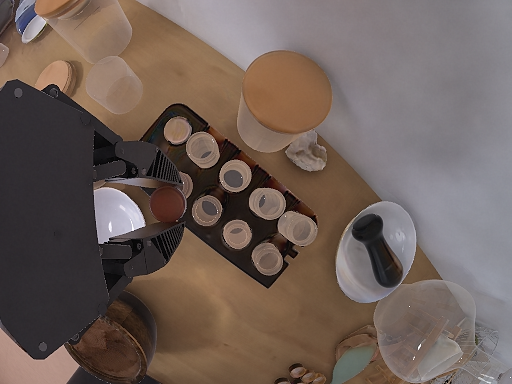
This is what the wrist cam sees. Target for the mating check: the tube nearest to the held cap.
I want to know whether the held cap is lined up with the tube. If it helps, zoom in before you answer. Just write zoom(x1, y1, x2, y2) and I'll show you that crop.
zoom(120, 170, 220, 270)
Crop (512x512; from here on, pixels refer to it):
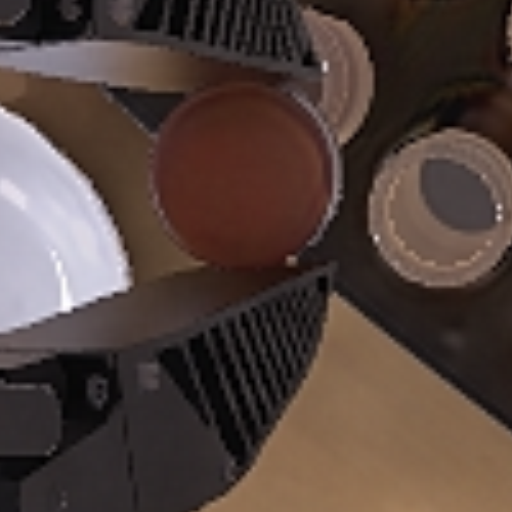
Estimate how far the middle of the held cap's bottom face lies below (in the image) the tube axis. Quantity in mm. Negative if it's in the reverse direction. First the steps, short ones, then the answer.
Leading end at (252, 171), tube at (265, 79)
Gap along the axis ≈ 14.6 mm
Pushed straight on, it lands at (272, 166)
Its miss has a component of 87.2 px down in the image
Scale that way ≈ 5.66 px/mm
Offset = 87.2 / 5.66 = 15.4 mm
=> +15.4
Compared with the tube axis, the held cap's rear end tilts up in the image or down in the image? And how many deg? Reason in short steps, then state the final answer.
Leading end at (252, 171)
10 mm back along its center line: (243, 174)
If it were straight, that would be at (236, 175)
The difference has a component of 1.1 px up in the image
At about 6.38 px/mm, that's 1.1 / 6.38 = 0.2 mm
Its rear end leans asin(0.2 / 10) = 1° that way, so its leading end points down in the image
=> up, 1 deg
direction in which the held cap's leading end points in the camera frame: [-0.24, 0.00, 0.97]
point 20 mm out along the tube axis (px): (236, 77)
